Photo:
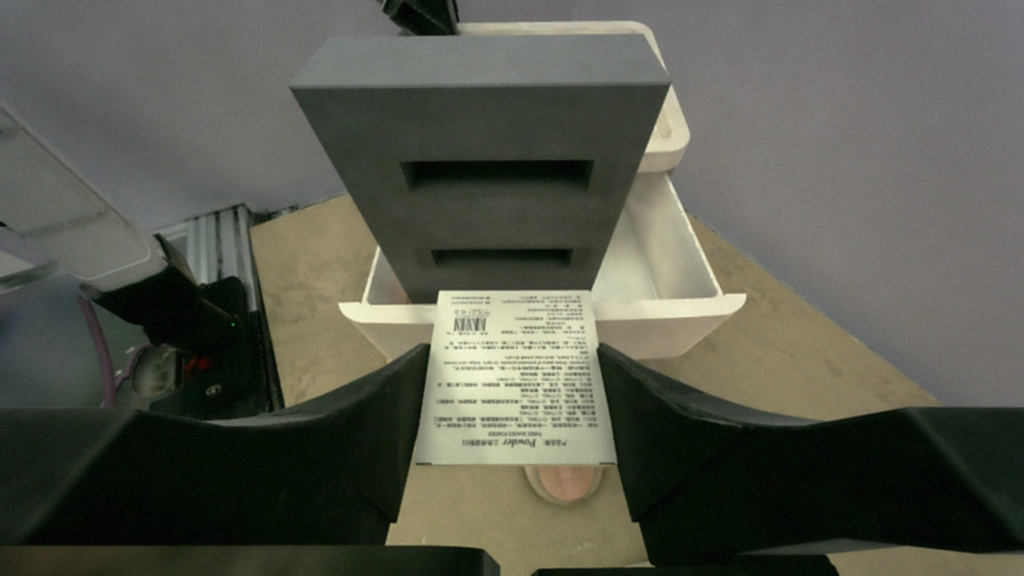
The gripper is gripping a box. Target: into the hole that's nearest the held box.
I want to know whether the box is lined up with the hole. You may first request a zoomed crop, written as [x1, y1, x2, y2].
[380, 150, 680, 450]
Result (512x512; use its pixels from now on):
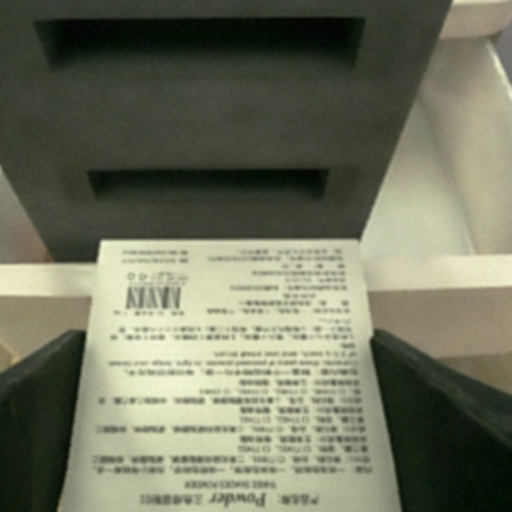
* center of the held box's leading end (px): (229, 251)
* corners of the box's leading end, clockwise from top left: (100, 239), (359, 238), (349, 263), (109, 263)
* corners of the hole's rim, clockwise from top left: (85, 169), (330, 168), (322, 199), (96, 200)
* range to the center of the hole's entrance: 17.5 cm
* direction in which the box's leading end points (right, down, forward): [0.00, -0.85, 0.53]
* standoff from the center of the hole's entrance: 25 mm
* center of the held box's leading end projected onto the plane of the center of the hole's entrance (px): (229, 189)
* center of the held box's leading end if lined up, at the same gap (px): (207, 247)
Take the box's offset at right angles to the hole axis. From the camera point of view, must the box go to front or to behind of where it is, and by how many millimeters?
To front, 2 mm
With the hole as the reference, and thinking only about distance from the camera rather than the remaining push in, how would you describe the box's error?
Further from the camera than the target
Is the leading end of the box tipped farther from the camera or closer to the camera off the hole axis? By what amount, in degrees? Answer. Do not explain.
closer, 1 degree
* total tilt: 1 degree
